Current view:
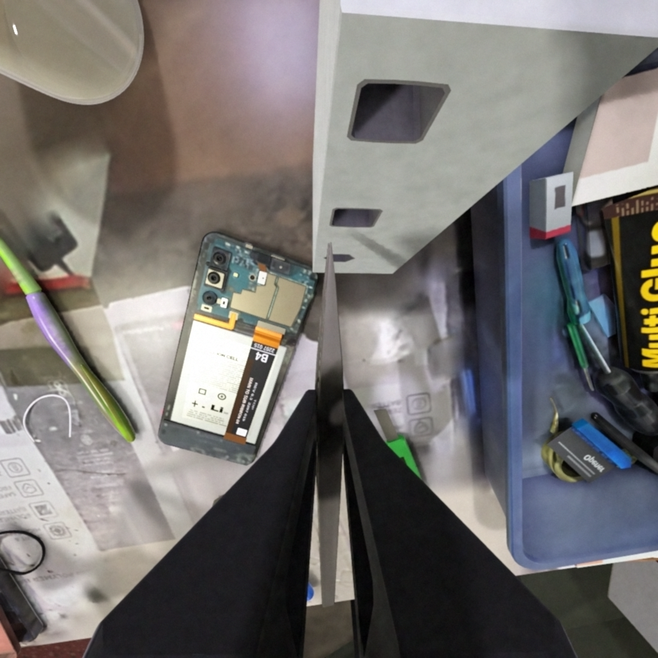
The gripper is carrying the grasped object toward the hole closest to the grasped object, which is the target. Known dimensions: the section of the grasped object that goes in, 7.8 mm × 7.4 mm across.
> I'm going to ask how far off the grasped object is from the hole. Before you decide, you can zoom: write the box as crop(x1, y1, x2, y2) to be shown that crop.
crop(250, 170, 400, 320)
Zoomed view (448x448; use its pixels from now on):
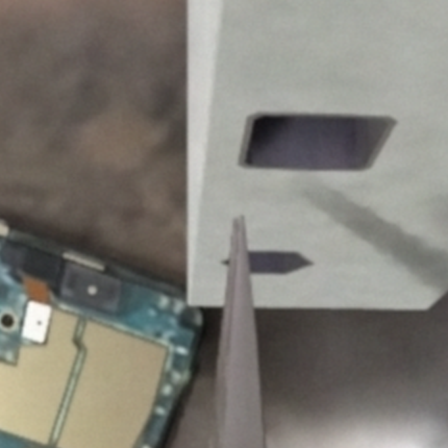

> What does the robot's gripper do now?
Tilt the grasped object's rear end 13° toward the camera, pivoting on its leading end. Turn it 8° counterclockwise, as seen from its rear end. Shift the grasped object 0.0078 m right. Then guide it straight in.

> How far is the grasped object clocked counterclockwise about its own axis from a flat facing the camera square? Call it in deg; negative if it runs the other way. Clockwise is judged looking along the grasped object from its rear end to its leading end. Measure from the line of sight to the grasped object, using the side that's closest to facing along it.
-13

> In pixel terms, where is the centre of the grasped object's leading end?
(238, 216)

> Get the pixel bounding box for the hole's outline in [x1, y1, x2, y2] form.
[243, 114, 391, 169]

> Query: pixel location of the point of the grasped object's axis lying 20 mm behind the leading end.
(237, 406)

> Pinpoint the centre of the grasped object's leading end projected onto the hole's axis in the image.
(313, 212)

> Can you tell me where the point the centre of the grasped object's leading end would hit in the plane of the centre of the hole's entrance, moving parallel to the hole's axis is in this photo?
(238, 149)
